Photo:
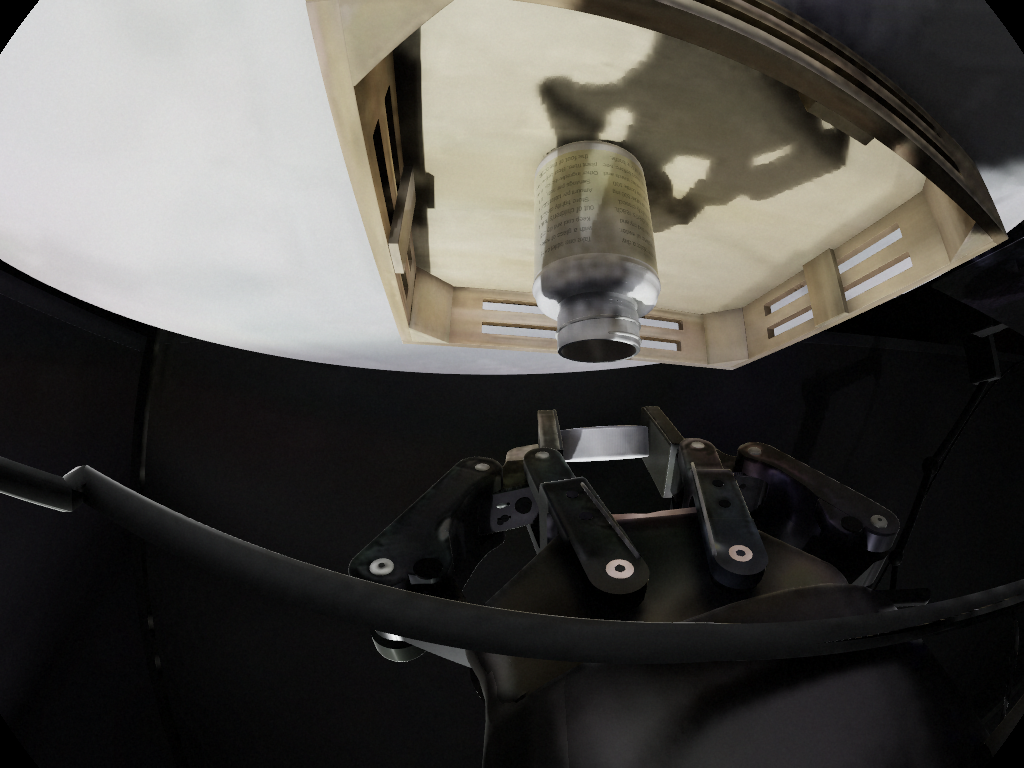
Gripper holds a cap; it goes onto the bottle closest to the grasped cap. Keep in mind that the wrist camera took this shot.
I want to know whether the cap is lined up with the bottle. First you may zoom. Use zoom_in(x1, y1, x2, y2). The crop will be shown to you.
zoom_in(500, 320, 670, 490)
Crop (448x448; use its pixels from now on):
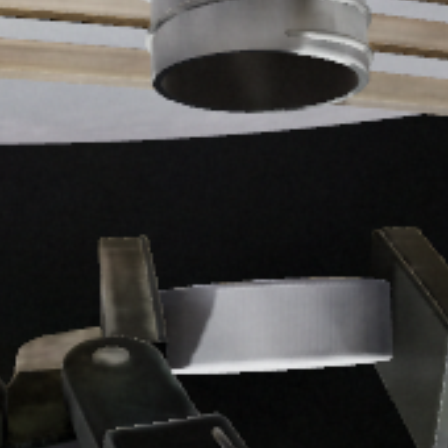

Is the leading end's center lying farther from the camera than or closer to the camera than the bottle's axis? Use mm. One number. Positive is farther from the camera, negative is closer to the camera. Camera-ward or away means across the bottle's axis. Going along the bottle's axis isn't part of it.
2.1

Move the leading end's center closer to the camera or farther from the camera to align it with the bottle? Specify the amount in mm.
2.1 mm closer

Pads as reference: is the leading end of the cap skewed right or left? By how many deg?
0 degrees

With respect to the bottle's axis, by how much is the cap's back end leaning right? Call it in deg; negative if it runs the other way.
3

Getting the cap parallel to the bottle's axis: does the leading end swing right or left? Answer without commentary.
right
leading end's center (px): (262, 293)
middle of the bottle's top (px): (260, 84)
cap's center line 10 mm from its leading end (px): (266, 358)
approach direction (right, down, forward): [0.03, -0.98, 0.22]
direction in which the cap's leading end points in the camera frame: [-0.03, -0.98, 0.21]
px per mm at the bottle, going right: 6.3
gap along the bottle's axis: 32.8 mm
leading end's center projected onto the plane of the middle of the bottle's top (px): (260, 88)
